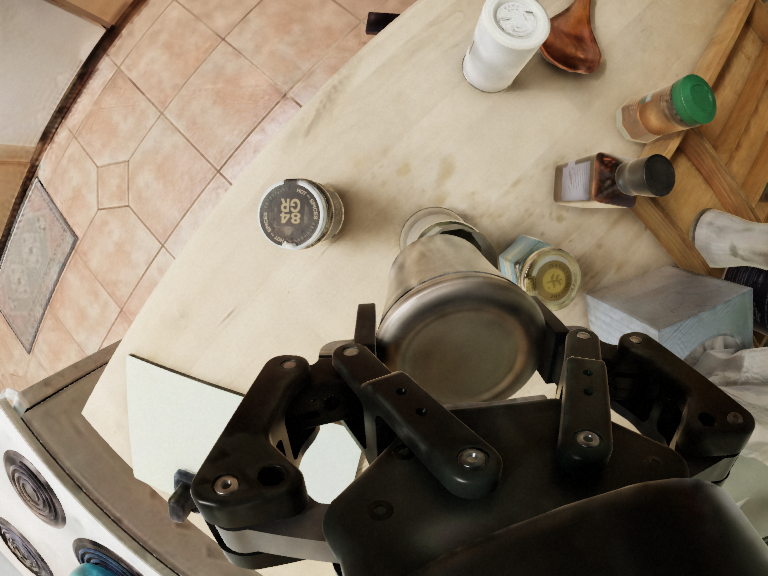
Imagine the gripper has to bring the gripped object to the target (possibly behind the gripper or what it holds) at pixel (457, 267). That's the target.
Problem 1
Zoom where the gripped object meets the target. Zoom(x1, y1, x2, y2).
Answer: zoom(290, 140, 540, 390)
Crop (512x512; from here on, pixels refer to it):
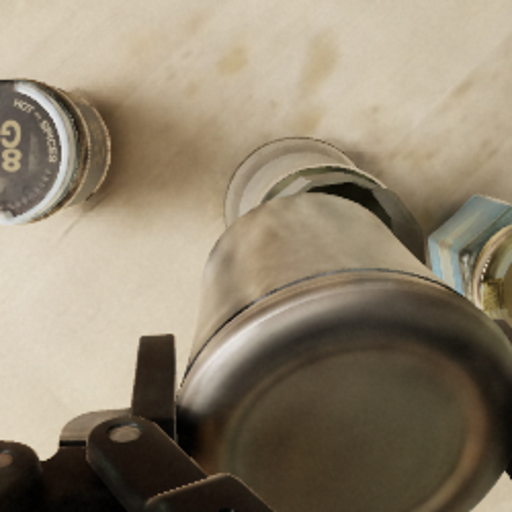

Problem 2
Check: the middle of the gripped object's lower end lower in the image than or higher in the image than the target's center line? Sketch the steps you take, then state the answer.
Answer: Leading end at (303, 286), target at (343, 261)
Gap along the axis ≈ 10.6 mm
Pushed straight on, it lands at (300, 279)
Its miss has a component of 18.7 px toward the bottom of the picture
Scale that way ≈ 3.97 px/mm
Offset = 18.7 / 3.97 = 4.7 mm
Answer: Lower

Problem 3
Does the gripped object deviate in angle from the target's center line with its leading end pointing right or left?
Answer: Left

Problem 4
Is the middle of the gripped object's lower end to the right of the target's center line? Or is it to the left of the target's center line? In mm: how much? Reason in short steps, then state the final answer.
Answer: Leading end at (303, 286), target at (343, 261)
Gap along the axis ≈ 10.6 mm
Pushed straight on, it lands at (300, 279)
Its miss has a component of 43.1 px left
Scale that way ≈ 3.98 px/mm
Offset = 43.1 / 3.98 = 10.8 mm
Answer: 10.8 mm left

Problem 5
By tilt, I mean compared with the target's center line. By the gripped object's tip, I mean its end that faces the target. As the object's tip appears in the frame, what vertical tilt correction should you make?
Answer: Tip tilted down

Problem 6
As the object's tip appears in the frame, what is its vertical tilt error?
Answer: Tip tilted up

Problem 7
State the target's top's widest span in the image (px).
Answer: 170

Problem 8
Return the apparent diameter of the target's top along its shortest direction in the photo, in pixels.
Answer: 165

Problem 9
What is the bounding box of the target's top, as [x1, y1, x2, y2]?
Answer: [258, 175, 426, 345]

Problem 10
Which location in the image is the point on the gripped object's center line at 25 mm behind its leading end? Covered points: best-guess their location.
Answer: (321, 342)

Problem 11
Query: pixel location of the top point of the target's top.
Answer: (345, 174)

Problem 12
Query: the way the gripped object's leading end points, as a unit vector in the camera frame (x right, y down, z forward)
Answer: [-0.04, -0.49, 0.87]

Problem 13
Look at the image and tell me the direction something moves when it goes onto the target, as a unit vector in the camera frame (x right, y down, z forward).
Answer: [0.06, -0.19, 0.98]

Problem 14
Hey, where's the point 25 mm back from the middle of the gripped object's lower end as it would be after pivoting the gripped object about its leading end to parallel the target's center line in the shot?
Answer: (312, 306)

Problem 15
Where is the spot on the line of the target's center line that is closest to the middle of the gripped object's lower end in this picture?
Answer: (349, 267)

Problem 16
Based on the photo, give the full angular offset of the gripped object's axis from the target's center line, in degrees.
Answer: 19
